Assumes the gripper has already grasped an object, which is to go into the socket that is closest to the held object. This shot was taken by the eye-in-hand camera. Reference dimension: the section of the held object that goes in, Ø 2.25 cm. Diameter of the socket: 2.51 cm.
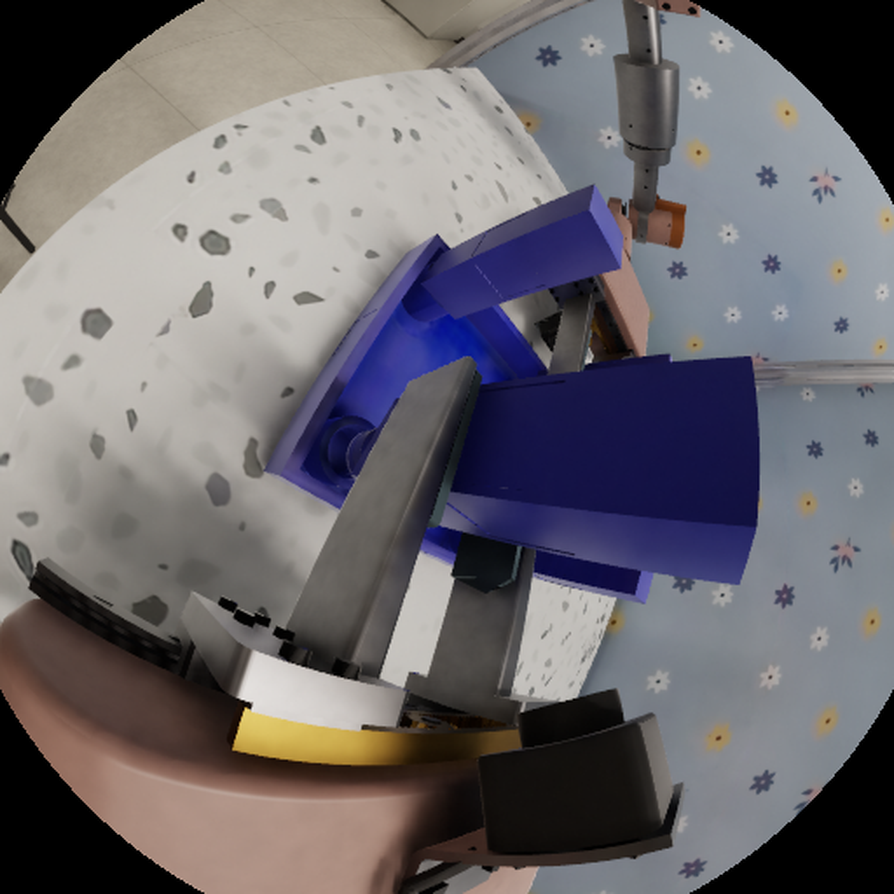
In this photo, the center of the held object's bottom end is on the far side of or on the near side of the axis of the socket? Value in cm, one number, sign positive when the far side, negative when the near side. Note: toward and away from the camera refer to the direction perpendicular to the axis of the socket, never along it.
-0.26
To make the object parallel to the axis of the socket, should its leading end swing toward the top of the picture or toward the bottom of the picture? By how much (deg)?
down, 0.7°
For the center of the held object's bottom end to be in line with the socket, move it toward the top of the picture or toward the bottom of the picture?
up
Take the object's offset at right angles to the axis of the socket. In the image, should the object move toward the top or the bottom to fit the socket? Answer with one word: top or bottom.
top
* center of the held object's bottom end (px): [368, 457]
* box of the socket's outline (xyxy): [327, 424, 377, 480]
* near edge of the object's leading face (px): [344, 456]
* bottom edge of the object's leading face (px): [367, 483]
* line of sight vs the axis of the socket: 27.2°
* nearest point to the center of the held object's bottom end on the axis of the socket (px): [373, 453]
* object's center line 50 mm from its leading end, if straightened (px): [455, 461]
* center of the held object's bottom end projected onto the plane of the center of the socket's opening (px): [348, 456]
